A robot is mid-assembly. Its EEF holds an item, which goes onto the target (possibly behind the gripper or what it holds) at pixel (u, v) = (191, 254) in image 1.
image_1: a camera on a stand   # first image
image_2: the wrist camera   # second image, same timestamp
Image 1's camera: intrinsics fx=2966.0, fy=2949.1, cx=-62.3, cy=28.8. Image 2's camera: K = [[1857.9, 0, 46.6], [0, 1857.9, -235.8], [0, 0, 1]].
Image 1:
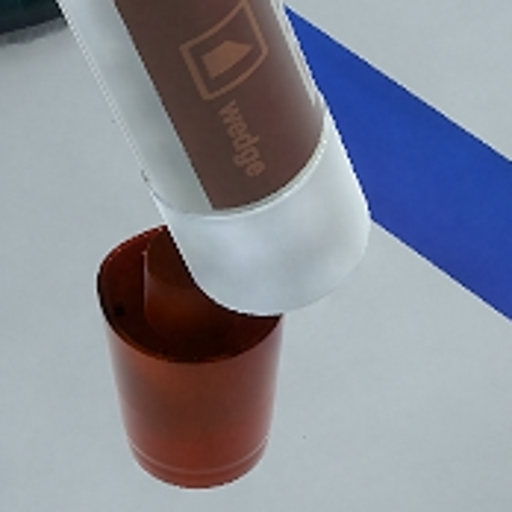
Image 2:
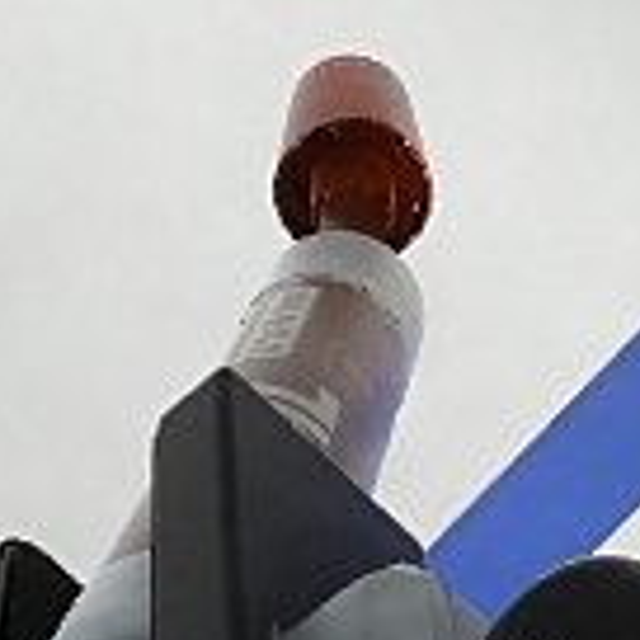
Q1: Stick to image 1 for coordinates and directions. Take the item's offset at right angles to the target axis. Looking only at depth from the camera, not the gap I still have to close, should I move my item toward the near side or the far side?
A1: Toward the far side.

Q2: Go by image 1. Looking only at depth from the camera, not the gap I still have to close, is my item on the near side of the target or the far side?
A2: It's on the near side.

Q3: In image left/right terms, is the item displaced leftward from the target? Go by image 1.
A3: No

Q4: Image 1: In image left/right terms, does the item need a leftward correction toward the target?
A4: Yes

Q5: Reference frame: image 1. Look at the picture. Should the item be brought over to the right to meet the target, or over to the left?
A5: left

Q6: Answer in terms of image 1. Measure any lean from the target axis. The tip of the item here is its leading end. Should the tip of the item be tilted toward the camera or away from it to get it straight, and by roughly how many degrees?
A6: Toward the camera, 6.1°

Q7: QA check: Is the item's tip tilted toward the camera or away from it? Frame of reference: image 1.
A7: The tip is tilted 6.1° away from the camera.

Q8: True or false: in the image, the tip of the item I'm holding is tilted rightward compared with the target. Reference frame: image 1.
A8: True

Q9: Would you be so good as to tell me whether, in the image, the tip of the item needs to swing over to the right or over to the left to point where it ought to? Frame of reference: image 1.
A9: It needs to swing 14.4° over to the left.
